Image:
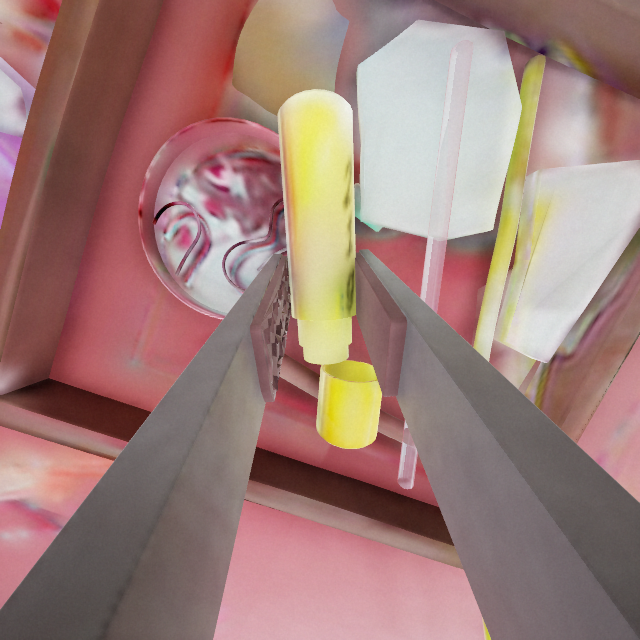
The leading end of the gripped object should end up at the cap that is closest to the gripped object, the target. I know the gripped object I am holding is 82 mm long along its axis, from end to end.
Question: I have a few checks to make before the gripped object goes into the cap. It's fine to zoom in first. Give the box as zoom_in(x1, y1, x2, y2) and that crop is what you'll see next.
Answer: zoom_in(180, 180, 480, 480)
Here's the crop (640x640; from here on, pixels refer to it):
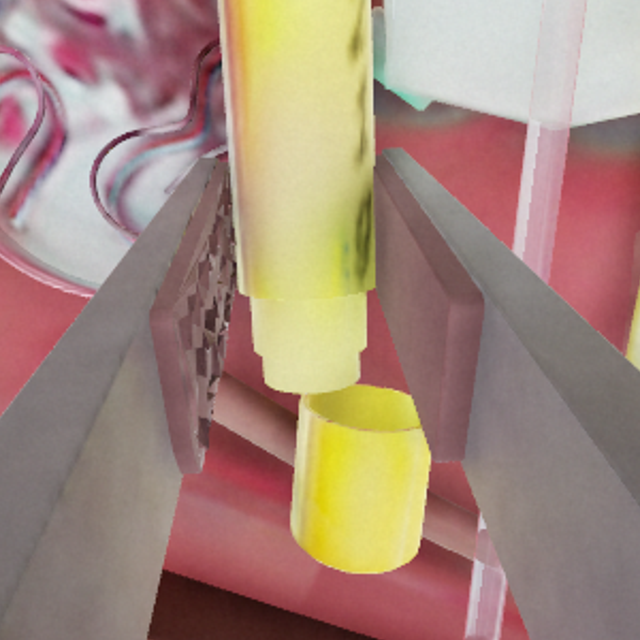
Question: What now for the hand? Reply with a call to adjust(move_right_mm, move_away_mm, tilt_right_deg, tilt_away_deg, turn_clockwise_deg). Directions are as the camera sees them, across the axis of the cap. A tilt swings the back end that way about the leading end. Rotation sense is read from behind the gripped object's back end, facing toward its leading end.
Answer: adjust(10.4, 0.1, 7, 2, 0)
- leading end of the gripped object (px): [311, 376]
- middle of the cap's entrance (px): [367, 406]
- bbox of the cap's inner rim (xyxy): [309, 386, 426, 431]
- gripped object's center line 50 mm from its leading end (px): [298, 83]
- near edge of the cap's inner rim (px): [368, 430]
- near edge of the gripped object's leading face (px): [307, 393]
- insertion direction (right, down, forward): [-0.07, 0.98, 0.17]
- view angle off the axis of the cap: 69 deg
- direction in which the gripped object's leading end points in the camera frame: [0.05, 0.98, 0.19]
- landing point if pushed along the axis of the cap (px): [309, 400]
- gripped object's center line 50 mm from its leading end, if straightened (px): [335, 84]
